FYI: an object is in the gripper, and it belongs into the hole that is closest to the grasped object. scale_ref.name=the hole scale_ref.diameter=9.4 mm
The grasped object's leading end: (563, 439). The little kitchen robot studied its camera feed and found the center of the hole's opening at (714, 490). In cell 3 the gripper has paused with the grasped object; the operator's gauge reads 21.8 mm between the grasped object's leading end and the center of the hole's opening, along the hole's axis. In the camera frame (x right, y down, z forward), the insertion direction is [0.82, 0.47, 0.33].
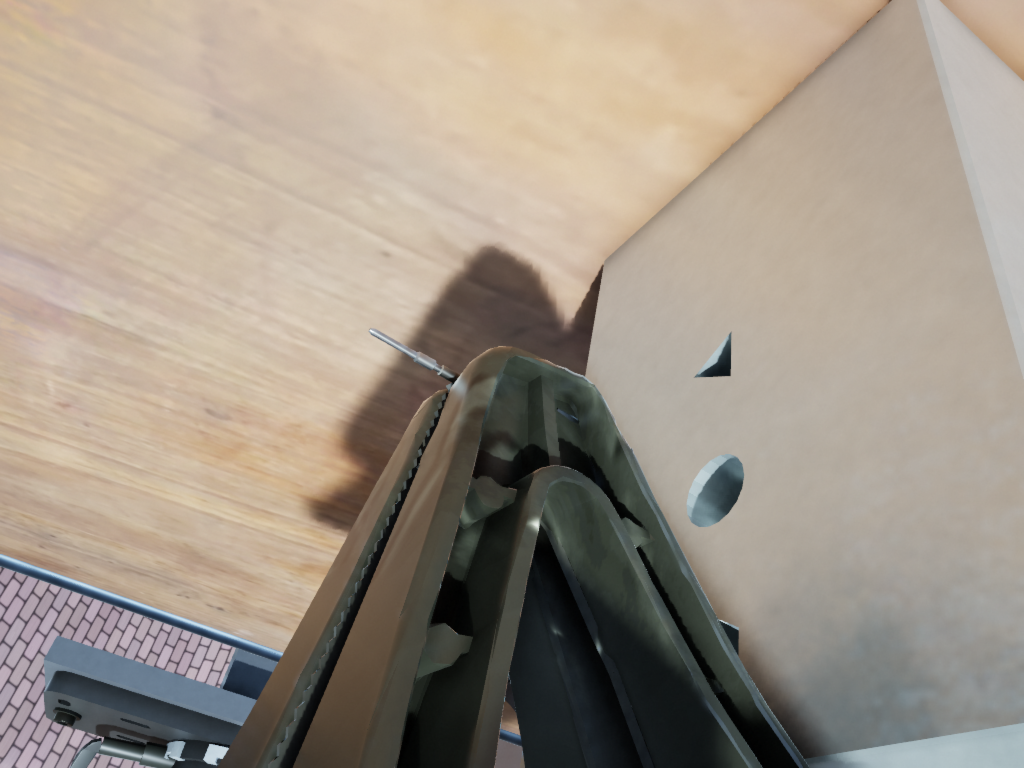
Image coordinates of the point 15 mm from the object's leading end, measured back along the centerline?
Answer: (444, 372)
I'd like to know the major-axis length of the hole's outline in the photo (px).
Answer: 80 px
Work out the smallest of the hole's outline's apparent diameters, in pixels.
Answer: 47 px
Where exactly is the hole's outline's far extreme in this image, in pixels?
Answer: (694, 479)
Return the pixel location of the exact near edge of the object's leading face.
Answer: (579, 449)
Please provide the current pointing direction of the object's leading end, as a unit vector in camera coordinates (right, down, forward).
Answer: [0.78, 0.46, 0.42]
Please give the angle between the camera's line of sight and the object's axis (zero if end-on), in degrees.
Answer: 60°
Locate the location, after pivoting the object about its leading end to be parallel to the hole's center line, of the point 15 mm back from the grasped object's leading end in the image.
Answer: (439, 370)
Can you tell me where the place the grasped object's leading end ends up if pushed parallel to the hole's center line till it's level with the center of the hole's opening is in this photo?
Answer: (719, 526)
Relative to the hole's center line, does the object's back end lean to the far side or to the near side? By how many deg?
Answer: near side, 6°
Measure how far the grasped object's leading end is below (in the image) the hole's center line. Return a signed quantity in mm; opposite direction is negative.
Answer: 3
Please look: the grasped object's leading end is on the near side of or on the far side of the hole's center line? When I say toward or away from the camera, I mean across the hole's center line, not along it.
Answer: near side
